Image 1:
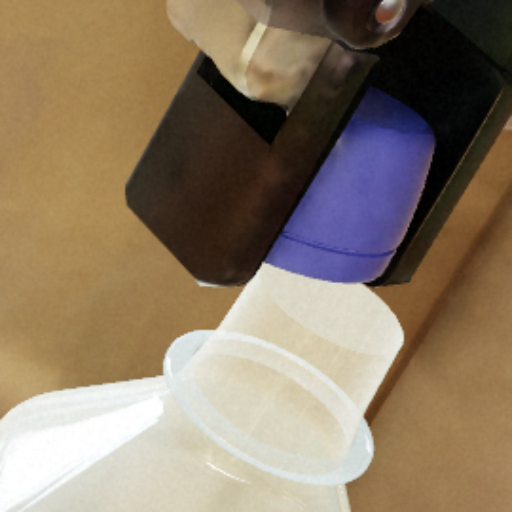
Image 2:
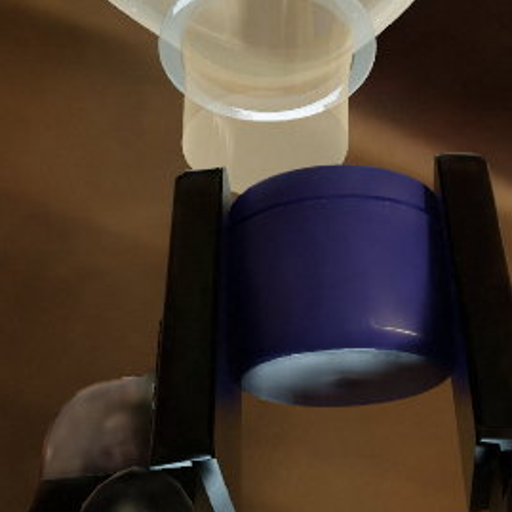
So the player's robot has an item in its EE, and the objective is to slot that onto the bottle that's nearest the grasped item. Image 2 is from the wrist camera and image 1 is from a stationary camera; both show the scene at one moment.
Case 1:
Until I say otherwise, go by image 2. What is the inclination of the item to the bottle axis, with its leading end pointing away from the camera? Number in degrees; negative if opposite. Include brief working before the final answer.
If it were straight, the item would be seen about 56° from end-on
It's seen about 66° from end-on
Its tail end leans 66 - 56 = 10° away from the camera, so its leading end points towards the camera
Final answer: -10
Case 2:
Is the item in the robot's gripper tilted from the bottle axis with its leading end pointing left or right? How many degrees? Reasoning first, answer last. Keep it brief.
Leading end at [334, 211]
20 mm back along its center line: [342, 364]
If it were straight, that would be at [340, 353]
The difference has a component of 2.4 px right
At about 8.2 px/mm, that's 2.4 / 8.2 = 0.3 mm
Its tail end leans asin(0.3 / 20) = 1° that way, so its leading end points left
Final answer: left, 1 deg
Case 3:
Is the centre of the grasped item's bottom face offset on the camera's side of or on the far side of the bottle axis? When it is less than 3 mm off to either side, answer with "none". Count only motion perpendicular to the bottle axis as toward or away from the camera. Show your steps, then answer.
Image 2: leading end at [334, 211], bottle at [265, 147]
Image 1: leading end at [283, 237], bottle at [332, 303]
Let g be the gap along the axis, d the offset away from image 2's camera, and s the offset to the right in image 2
s ≈ 9.2 mm
In image 2 it looks 8.5 mm out along the axis: 0.79 g + 0.62 d - 0.03 s = 8.5
In image 1 it looks -10.4 mm across the axis (right is positive): -0.79 d - 0.61 s = -10.4
Solving: g = 6.4 mm, d = 6.1 mm
Final answer: far side
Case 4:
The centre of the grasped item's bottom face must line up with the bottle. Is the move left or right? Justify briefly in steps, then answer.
Leading end at [334, 211], bottle at [265, 147]
Gap along the axis ≈ 6.4 mm
Pushed straight on, it lands at [332, 172]
Its miss has a component of 65.8 px right
Scale that way ≈ 7.13 px/mm
Offset = 65.8 / 7.13 = 9.2 mm
Final answer: left
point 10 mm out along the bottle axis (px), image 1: [366, 246]
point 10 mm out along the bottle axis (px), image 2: [264, 208]
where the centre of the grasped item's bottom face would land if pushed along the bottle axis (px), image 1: [262, 273]
